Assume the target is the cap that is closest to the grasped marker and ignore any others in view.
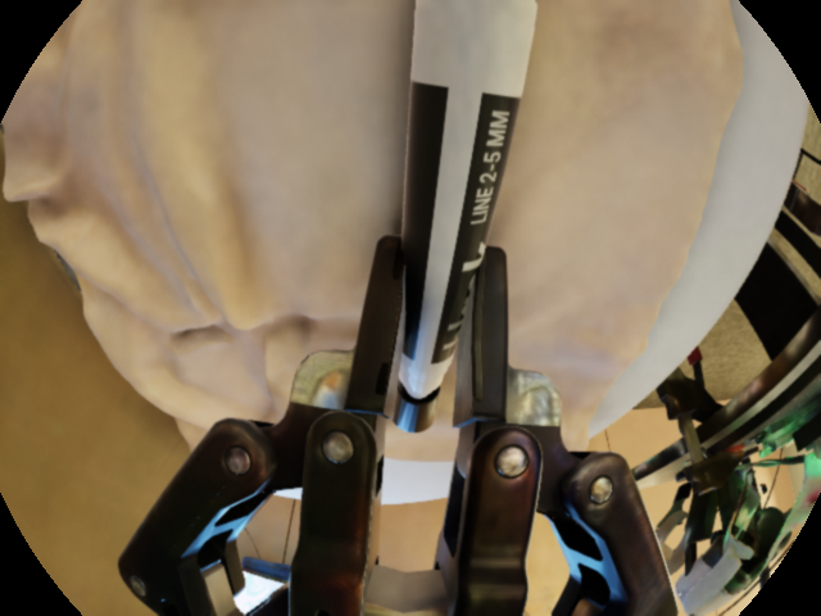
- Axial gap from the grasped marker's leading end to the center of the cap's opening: 1 mm
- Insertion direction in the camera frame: [-0.08, 0.70, 0.71]
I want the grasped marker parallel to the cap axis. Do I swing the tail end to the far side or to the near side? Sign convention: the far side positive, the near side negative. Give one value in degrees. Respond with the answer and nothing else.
1
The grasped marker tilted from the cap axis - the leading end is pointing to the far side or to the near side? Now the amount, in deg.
1° to the far side
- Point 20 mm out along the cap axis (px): (425, 351)
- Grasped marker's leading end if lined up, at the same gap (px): (418, 384)
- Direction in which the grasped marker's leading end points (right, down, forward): [-0.07, 0.69, 0.72]
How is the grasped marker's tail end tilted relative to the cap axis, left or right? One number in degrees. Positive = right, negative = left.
0
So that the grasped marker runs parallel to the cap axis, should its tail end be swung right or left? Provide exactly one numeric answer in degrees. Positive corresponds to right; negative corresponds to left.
0
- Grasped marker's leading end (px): (418, 388)
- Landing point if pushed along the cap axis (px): (418, 389)
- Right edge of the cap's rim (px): (439, 388)
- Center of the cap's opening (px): (418, 384)
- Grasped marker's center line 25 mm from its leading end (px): (425, 346)
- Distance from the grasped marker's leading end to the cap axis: 2 mm
